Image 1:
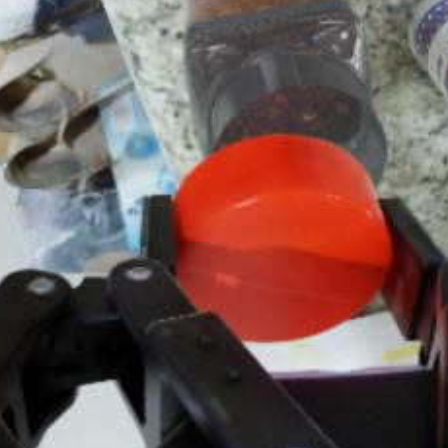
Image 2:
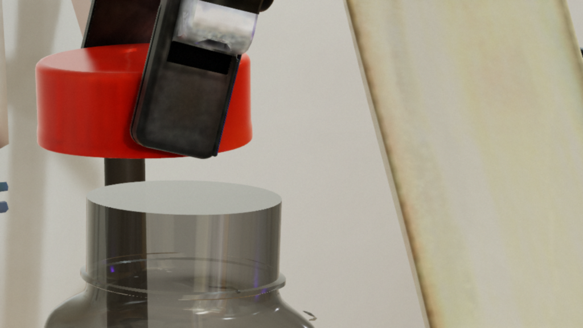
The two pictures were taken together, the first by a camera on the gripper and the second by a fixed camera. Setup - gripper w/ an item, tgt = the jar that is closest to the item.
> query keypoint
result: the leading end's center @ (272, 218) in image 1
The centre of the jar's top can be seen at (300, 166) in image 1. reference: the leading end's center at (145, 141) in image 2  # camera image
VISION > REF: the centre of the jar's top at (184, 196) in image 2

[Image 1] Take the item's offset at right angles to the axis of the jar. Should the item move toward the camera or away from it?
toward
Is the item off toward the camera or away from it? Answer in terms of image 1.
away
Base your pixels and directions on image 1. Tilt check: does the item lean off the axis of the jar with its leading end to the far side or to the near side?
near side
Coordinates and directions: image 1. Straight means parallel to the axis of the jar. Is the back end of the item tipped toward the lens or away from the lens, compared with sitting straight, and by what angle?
Away from the lens, 4°
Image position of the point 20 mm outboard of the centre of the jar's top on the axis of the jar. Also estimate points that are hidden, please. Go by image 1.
(312, 211)
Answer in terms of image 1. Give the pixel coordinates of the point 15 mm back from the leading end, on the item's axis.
(280, 258)
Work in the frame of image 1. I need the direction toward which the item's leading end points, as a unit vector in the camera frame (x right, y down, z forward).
[-0.03, -0.56, 0.83]
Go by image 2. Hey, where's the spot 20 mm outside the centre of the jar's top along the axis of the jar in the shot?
(185, 119)
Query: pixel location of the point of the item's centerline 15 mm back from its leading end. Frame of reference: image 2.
(143, 84)
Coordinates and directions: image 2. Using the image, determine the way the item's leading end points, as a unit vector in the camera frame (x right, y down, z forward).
[0.03, 0.98, 0.19]
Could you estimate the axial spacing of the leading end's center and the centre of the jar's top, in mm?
13.1 mm
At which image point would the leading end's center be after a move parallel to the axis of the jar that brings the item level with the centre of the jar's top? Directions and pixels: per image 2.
(145, 191)
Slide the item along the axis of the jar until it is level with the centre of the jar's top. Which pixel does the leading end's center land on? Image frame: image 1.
(267, 188)
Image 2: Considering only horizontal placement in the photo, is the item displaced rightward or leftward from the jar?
It's displaced leftward.
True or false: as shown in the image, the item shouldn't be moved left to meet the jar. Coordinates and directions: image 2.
True
